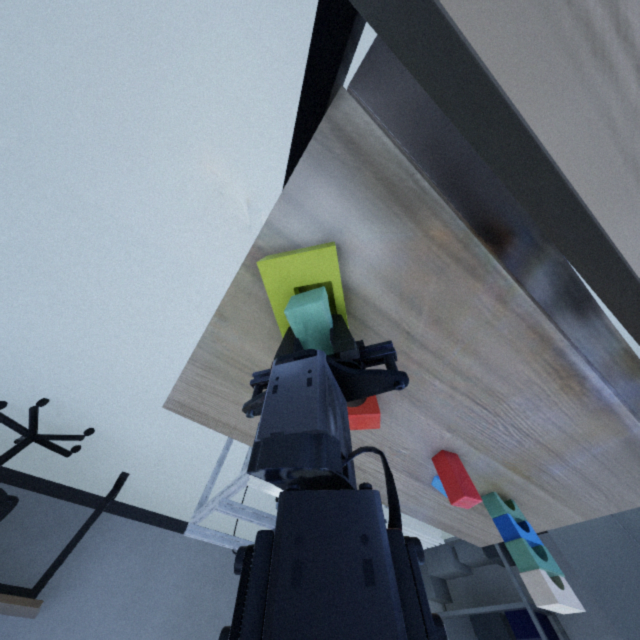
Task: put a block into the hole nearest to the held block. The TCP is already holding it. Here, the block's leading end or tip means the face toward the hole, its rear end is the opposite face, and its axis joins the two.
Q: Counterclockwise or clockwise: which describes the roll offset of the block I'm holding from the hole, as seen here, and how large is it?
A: Counterclockwise, 7.6°.
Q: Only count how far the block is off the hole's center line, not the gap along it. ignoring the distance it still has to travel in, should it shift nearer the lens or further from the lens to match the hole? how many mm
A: nearer the lens, 2 mm
